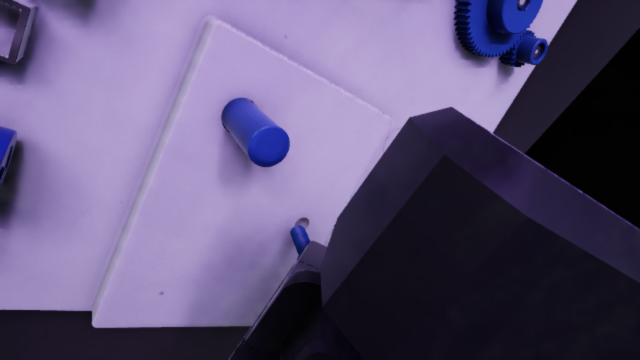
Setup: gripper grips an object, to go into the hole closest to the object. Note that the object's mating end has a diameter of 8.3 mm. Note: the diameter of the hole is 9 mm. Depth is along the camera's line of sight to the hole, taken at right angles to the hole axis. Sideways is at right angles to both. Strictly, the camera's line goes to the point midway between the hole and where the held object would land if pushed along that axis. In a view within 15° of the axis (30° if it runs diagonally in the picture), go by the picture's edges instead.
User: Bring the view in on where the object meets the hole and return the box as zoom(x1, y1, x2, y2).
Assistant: zoom(250, 170, 350, 270)
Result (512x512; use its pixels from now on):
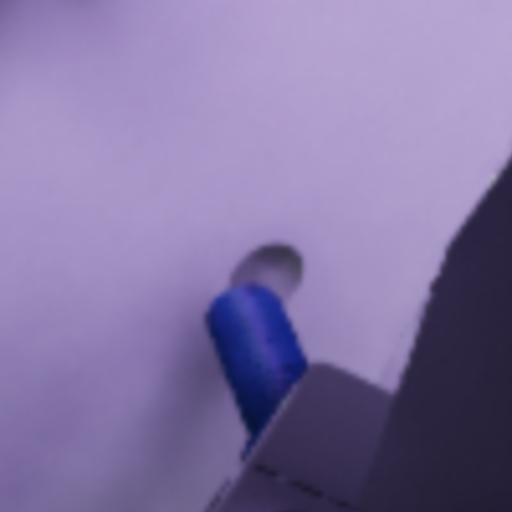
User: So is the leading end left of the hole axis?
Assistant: Yes
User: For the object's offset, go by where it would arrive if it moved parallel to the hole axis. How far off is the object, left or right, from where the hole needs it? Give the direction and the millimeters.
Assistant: 4.1 mm left
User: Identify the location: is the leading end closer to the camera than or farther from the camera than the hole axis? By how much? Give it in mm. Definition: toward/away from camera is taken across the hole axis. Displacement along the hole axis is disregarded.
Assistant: Closer, 5.2 mm
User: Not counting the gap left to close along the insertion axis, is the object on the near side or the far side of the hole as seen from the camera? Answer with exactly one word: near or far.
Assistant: near
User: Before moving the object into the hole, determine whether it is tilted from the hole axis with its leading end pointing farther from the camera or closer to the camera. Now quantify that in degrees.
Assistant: Closer, 0.6°
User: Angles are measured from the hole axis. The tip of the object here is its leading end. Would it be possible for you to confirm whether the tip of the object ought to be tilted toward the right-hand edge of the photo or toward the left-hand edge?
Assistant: It ought to be tilted toward the left-hand edge.
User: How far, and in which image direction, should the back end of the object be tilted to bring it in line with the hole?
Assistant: 9.4° to the right
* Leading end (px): [243, 312]
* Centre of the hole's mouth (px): [266, 279]
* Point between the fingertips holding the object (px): [308, 434]
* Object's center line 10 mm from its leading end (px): [271, 377]
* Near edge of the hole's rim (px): [248, 255]
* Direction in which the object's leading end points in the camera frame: [-0.34, -0.54, 0.77]
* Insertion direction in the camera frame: [-0.47, -0.44, 0.76]
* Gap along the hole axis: 7.0 mm
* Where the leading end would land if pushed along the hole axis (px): [215, 275]
